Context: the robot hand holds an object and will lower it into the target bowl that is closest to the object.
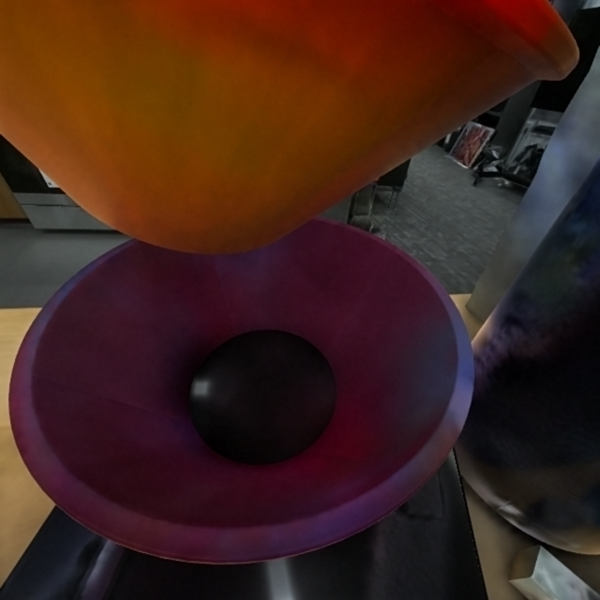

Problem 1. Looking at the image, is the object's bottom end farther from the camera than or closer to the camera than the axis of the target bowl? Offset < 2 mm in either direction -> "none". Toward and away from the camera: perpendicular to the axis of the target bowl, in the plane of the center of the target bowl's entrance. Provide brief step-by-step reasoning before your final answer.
Leading end at (195, 180), target bowl at (262, 293)
Gap along the axis ≈ 25.8 mm
Pushed straight in, it lands at (209, 254)
Its miss has a component of 45.1 px farther from the camera
Scale that way ≈ 1.74 px/mm
Offset = 45.1 / 1.74 = 25.9 mm
Answer: farther
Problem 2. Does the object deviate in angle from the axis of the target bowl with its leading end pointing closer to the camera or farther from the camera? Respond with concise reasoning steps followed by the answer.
If it were straight, the object would be seen about 72° from end-on
It's seen about 57° from end-on
Its upper end leans 72 - 57 = 15° closer to the camera, so its leading end points farther from the camera
Answer: farther
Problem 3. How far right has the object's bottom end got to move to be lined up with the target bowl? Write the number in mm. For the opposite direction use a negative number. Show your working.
Leading end at (195, 180), target bowl at (262, 293)
Gap along the axis ≈ 25.8 mm
Pushed straight in, it lands at (209, 254)
Its miss has a component of 46.5 px left
Scale that way ≈ 3.05 px/mm
Offset = 46.5 / 3.05 = 15.2 mm
Answer: 15.2
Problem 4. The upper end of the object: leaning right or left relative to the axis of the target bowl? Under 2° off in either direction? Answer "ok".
right
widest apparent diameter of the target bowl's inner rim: 419 px
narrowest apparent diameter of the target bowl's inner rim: 302 px
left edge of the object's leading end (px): (62, 156)
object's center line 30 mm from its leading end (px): (205, 59)
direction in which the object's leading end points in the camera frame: [-0.36, 0.57, 0.74]
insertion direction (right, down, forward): [-0.05, 0.75, 0.66]
